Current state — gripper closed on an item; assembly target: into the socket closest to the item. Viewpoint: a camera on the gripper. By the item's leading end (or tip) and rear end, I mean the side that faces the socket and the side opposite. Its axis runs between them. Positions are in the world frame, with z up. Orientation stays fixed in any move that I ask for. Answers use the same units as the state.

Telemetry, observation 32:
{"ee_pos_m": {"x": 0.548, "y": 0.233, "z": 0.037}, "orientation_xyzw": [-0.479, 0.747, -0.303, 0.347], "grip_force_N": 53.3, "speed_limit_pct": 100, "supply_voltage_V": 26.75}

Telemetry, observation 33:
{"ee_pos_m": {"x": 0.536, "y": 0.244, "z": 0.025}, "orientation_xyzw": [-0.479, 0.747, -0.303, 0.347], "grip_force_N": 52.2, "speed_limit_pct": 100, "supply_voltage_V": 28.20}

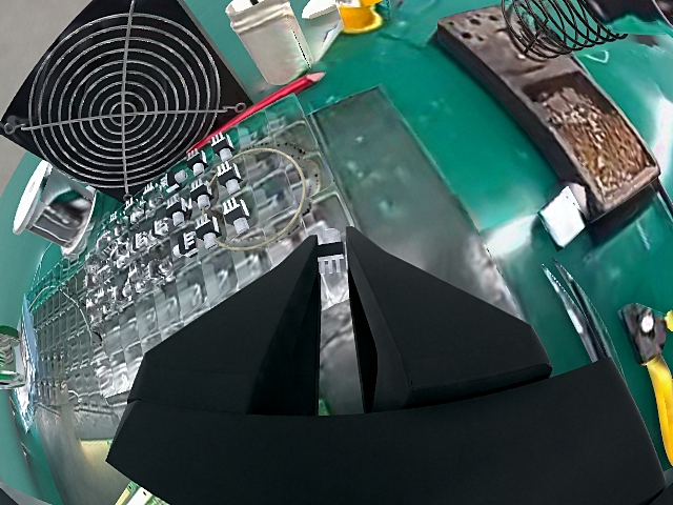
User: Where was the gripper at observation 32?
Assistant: {"x": 0.548, "y": 0.233, "z": 0.037}
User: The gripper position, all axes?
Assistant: {"x": 0.536, "y": 0.244, "z": 0.025}
